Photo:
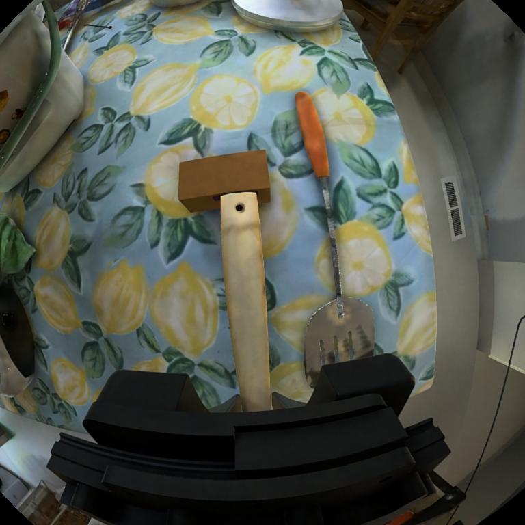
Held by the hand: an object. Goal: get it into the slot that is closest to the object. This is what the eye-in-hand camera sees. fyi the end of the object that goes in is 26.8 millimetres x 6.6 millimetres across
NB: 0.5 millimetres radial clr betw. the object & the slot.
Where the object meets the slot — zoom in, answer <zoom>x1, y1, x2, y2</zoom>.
<zoom>150, 160, 300, 310</zoom>
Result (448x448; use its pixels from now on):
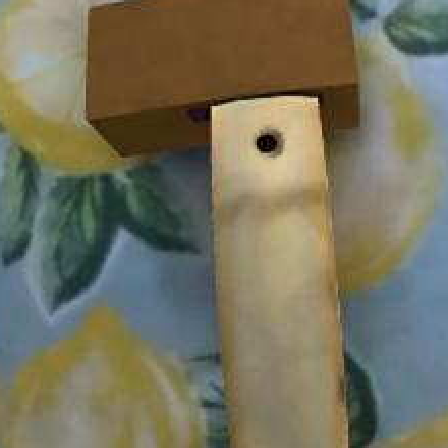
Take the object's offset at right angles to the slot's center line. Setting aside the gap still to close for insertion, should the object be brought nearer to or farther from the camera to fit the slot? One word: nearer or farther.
farther
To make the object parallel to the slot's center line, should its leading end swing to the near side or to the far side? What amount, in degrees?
near side, 4°
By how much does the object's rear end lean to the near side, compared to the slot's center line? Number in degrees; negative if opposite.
4
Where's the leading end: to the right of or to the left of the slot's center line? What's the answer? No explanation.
right
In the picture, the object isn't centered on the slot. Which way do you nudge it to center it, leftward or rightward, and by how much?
Leftward, 1.7 mm
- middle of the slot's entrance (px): (255,108)
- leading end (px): (262,102)
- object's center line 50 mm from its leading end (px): (278,300)
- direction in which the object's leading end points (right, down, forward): [-0.10, -0.97, 0.22]
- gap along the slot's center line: 1.3 mm
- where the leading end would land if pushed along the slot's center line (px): (261,97)
